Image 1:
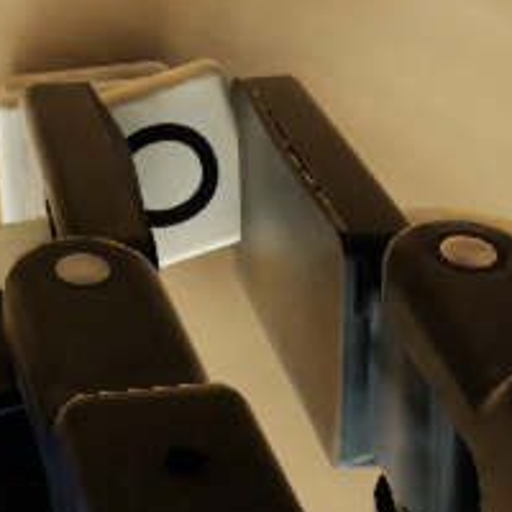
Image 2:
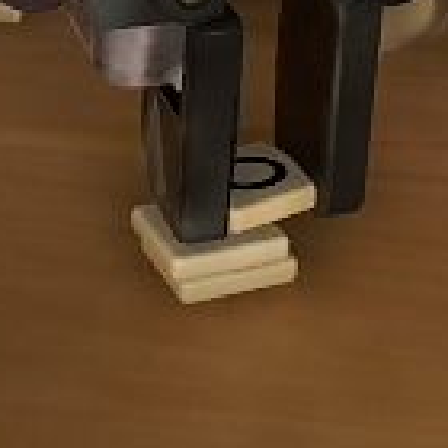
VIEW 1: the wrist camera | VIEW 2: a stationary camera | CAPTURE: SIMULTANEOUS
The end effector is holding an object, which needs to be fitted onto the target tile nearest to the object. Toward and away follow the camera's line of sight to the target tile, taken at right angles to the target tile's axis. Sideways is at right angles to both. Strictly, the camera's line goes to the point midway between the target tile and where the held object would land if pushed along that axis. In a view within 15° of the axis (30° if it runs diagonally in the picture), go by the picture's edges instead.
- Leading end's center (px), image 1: (155, 163)
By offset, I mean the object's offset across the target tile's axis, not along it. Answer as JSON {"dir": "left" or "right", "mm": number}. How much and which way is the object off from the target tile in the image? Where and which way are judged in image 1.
{"dir": "right", "mm": 6.8}
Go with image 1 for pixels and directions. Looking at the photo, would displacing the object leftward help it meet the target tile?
Yes
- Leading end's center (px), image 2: (248, 197)
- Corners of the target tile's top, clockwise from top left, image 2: (129, 203), (244, 182), (293, 237), (173, 261)
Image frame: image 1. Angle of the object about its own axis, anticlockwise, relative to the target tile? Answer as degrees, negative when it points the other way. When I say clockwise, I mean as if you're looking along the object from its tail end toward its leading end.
12.7
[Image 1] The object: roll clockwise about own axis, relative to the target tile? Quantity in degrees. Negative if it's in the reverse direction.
-12.7
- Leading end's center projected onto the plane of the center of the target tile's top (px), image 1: (151, 158)
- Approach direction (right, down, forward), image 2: [-0.07, 0.91, 0.40]
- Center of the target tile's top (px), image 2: (210, 220)
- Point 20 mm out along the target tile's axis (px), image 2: (212, 100)
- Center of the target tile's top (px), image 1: (88, 178)
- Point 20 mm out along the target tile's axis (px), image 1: (125, 249)
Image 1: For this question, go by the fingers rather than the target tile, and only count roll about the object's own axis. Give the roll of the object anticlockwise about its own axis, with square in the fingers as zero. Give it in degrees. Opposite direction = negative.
16.3
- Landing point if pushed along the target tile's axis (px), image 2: (248, 208)
